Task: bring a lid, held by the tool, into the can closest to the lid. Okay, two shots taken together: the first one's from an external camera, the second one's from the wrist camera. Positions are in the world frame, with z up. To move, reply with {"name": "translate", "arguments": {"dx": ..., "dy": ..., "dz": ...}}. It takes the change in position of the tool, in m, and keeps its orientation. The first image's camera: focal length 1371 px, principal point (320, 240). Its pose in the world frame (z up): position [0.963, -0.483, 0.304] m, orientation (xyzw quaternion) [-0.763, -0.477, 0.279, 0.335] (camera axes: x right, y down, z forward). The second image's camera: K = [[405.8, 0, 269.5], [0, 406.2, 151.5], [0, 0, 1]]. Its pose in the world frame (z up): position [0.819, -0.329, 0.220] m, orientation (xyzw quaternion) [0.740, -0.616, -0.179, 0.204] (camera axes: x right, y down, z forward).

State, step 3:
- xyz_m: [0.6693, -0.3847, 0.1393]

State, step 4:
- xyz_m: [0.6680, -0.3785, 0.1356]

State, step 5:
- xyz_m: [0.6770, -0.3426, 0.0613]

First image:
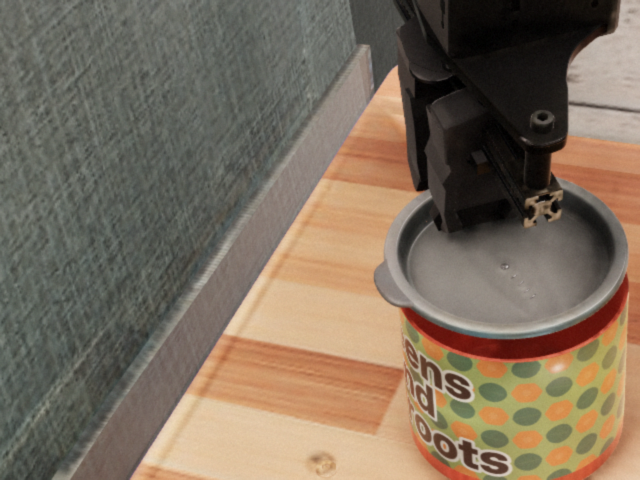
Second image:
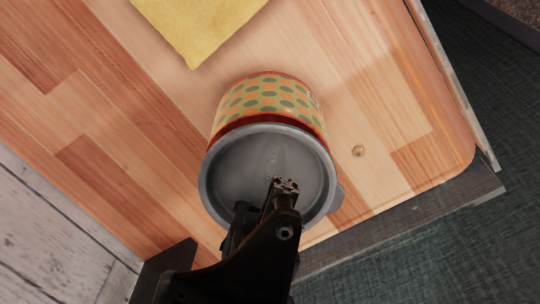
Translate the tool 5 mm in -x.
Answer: {"name": "translate", "arguments": {"dx": -0.0050, "dy": 0.0000, "dz": 0.0000}}
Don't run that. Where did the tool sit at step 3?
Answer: [0.6693, -0.3847, 0.1393]
